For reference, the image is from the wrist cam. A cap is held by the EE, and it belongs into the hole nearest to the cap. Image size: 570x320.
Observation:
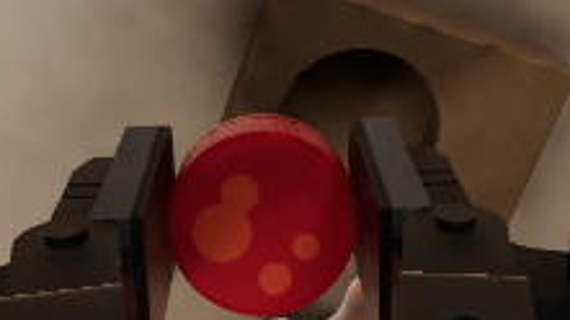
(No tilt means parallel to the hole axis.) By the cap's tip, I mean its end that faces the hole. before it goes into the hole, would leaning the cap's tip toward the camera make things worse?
no

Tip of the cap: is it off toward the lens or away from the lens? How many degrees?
Away from the lens, 12°

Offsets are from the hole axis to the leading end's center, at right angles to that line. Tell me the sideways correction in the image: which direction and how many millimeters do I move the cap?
Right, 20 mm

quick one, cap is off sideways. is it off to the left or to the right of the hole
to the left
